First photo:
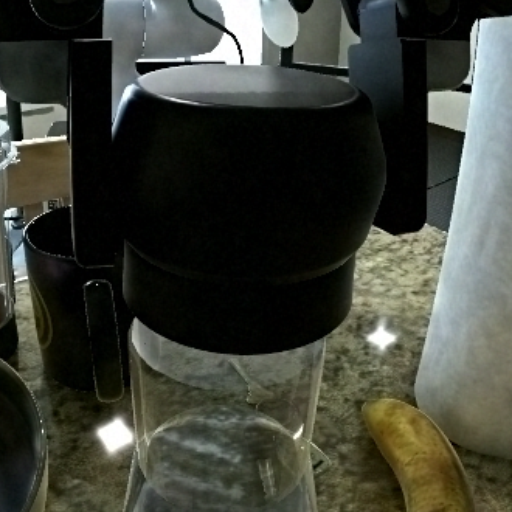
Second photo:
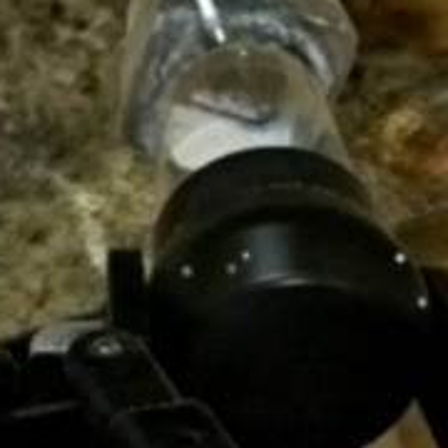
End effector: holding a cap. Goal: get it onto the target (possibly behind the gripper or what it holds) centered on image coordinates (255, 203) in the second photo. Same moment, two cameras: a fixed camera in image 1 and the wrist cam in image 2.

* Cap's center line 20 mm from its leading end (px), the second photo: (276,305)
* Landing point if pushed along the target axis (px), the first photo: (235,333)
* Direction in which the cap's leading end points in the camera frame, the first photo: [-0.04, 0.91, 0.40]
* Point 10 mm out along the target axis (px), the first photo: (228,289)
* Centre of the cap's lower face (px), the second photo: (265,246)
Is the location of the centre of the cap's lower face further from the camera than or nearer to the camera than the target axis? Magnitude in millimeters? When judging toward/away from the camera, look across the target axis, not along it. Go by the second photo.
3 mm further
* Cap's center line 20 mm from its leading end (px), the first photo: (243,195)
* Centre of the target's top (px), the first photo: (227,327)
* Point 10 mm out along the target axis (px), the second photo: (259,228)
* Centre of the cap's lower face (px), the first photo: (238,284)
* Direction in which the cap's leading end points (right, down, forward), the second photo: [0.02, -0.58, 0.82]
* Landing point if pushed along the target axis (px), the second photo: (259,214)
